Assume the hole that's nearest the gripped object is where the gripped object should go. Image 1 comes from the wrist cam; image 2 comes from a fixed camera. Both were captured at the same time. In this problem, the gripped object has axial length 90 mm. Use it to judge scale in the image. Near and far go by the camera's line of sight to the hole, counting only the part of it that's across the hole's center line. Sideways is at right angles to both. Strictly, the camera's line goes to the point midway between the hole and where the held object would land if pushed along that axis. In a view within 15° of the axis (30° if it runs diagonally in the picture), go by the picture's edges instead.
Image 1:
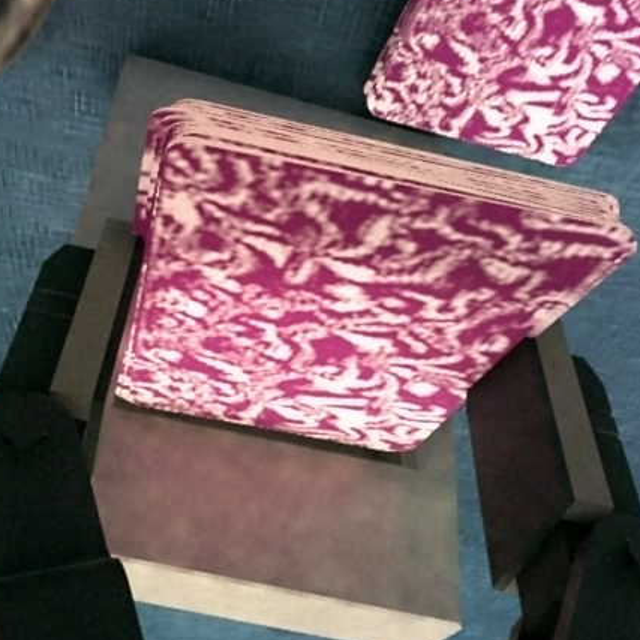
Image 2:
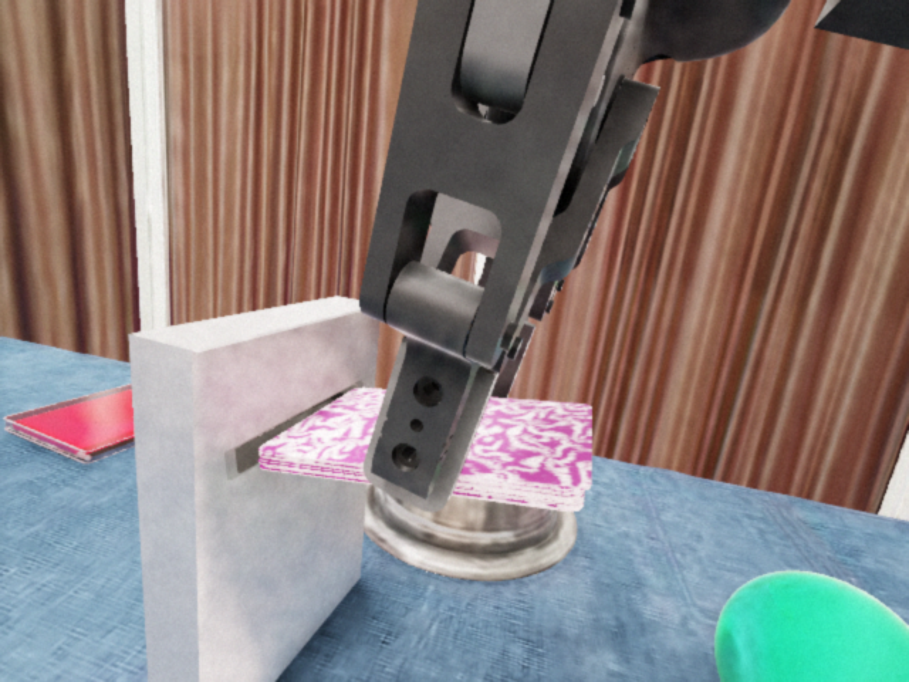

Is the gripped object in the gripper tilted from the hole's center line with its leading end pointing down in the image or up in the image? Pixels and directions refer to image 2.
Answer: down
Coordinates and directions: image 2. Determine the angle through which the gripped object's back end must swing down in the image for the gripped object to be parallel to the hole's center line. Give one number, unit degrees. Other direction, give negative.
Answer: 9
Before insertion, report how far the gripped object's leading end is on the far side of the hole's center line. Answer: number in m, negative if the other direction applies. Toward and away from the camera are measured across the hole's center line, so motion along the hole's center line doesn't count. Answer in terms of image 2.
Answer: -0.001
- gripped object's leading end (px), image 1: [257, 414]
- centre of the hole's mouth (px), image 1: [253, 415]
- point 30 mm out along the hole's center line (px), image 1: [298, 340]
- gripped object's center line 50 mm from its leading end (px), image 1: [320, 308]
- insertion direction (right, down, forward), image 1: [-0.26, 0.57, 0.78]
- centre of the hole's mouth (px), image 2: [309, 420]
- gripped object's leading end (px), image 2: [312, 420]
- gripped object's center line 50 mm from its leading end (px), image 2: [455, 435]
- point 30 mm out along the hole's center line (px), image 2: [388, 443]
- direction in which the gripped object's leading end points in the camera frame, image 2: [-0.96, -0.04, 0.29]
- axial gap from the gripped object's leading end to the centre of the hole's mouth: 0.002 m
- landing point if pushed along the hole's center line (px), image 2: [308, 419]
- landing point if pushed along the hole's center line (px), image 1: [255, 417]
